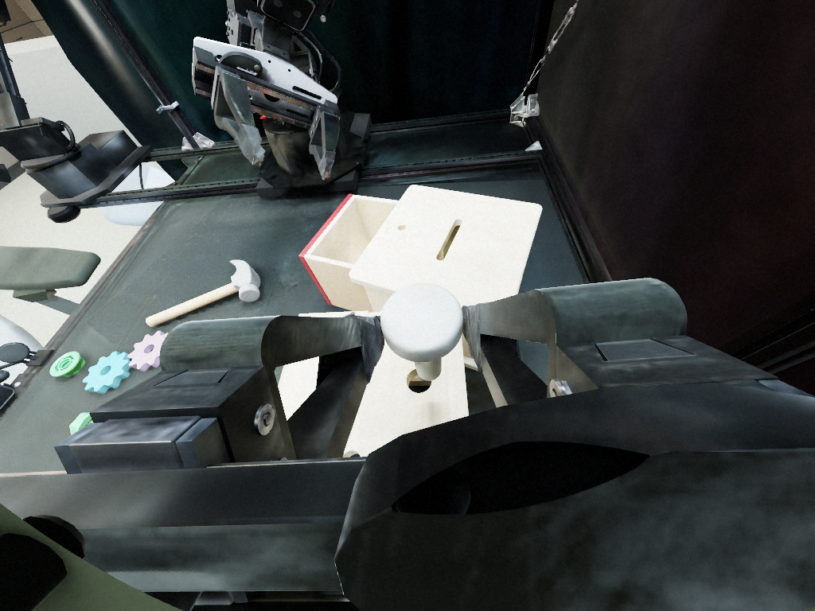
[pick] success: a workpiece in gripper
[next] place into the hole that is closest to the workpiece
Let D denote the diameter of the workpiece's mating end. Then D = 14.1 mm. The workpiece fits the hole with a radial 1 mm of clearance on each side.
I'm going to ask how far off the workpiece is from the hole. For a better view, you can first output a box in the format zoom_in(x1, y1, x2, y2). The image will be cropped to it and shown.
zoom_in(370, 300, 500, 430)
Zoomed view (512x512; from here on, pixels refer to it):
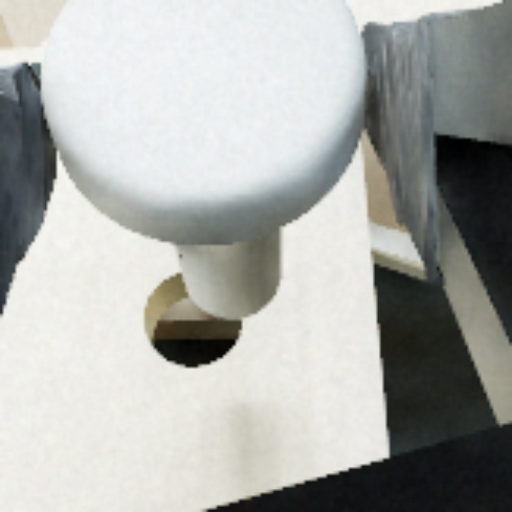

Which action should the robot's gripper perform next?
Move the workpiece 7 mm left and 6 mm away from the camera. Then guide it straight in.
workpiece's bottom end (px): [232, 273]
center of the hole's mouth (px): [193, 317]
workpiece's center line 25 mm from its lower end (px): [220, 191]
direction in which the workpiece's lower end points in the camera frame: [0.12, 0.58, 0.81]
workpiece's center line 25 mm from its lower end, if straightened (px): [220, 195]
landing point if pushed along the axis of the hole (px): [243, 342]
